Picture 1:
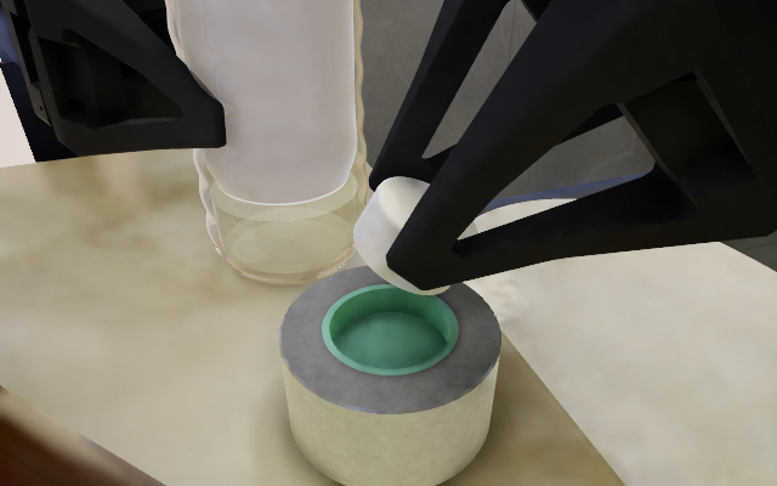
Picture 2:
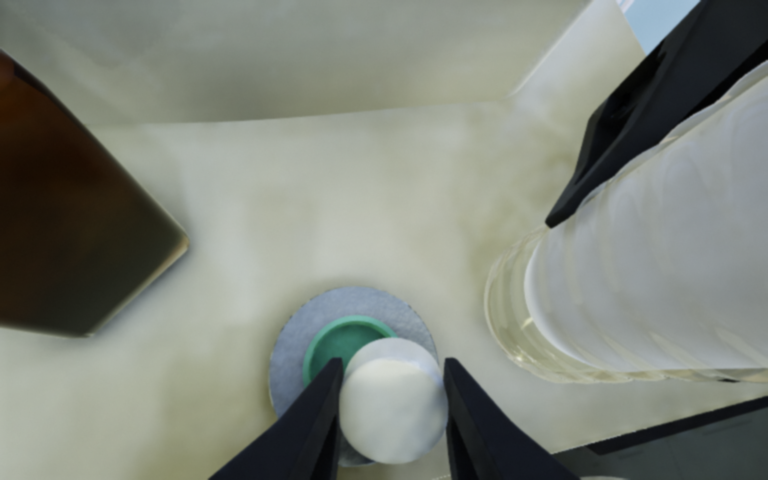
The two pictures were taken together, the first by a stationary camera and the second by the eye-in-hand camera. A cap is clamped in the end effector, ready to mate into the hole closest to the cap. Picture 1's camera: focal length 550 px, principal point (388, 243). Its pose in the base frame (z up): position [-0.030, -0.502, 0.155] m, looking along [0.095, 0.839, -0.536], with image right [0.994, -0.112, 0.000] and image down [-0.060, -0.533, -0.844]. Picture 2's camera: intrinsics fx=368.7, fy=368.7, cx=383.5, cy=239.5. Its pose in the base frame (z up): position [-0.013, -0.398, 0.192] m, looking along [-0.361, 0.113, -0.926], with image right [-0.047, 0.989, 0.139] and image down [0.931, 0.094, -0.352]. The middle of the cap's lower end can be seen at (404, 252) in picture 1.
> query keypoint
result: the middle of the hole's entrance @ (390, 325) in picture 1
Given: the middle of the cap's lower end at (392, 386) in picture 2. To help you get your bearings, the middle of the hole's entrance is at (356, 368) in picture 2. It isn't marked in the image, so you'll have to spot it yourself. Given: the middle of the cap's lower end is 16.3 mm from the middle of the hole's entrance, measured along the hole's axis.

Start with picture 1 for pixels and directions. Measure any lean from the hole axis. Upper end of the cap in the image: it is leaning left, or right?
right

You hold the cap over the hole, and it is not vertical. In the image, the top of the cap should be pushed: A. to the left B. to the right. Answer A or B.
A

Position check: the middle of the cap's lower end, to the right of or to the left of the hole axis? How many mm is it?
4 mm right

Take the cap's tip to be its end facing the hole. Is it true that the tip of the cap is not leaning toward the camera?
Yes

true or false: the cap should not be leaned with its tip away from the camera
true

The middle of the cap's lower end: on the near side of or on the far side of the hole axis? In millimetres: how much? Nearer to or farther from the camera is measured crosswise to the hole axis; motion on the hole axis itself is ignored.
11 mm to the far side

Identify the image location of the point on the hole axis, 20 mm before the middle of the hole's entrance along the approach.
(390, 264)

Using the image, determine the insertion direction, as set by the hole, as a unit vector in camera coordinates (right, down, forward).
[0.00, 0.84, 0.54]

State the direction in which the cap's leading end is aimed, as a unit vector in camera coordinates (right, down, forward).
[-0.44, 0.71, 0.55]

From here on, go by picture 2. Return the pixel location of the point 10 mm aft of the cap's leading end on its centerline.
(392, 403)

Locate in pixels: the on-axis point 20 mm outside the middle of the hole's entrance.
(361, 366)

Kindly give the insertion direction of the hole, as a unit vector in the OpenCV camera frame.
[-0.14, 0.35, 0.93]

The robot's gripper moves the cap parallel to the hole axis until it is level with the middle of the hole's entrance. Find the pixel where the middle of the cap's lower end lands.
(385, 385)

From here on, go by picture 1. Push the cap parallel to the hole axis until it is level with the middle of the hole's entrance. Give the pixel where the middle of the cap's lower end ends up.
(403, 300)

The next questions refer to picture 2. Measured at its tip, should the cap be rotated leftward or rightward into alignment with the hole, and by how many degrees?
Leftward, 9°

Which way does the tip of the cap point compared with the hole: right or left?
Right

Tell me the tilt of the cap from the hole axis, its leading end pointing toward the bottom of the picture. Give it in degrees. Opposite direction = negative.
-25

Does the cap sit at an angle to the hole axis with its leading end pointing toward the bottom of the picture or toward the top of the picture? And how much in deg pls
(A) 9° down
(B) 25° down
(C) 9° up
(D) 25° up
D
